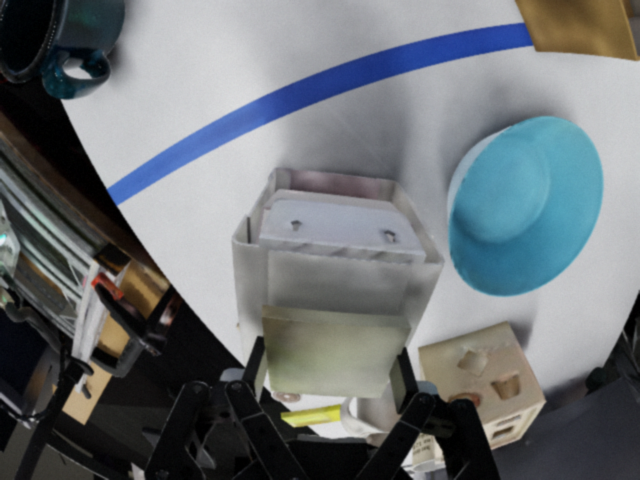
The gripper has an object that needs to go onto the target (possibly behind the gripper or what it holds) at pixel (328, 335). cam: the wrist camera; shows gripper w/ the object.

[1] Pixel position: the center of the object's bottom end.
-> [329, 354]
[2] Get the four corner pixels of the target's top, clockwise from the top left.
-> [267, 250], [414, 265], [366, 386], [269, 378]
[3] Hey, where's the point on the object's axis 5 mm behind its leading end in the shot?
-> [329, 361]
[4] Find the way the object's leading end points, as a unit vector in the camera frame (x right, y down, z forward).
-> [0.03, -0.54, 0.84]
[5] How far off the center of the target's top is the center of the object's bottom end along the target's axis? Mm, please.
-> 4.6 mm
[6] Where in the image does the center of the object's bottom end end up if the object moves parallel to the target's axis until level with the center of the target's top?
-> [329, 348]
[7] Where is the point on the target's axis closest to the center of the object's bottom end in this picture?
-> [328, 341]
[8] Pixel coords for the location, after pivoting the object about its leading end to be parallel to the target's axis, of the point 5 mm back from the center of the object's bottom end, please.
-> [329, 361]
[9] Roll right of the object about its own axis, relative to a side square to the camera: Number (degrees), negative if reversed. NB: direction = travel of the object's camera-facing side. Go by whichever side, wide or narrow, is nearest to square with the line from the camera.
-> +4
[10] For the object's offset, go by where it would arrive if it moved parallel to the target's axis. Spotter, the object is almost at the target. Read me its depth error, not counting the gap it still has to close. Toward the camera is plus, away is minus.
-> -13.0 mm
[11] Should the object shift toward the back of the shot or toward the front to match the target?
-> Toward the front
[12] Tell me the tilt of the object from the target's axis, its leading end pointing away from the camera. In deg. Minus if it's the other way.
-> -1
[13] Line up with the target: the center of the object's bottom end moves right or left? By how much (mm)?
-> left, 0.9 mm
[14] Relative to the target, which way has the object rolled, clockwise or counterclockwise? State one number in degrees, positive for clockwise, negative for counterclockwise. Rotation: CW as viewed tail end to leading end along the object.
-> -2
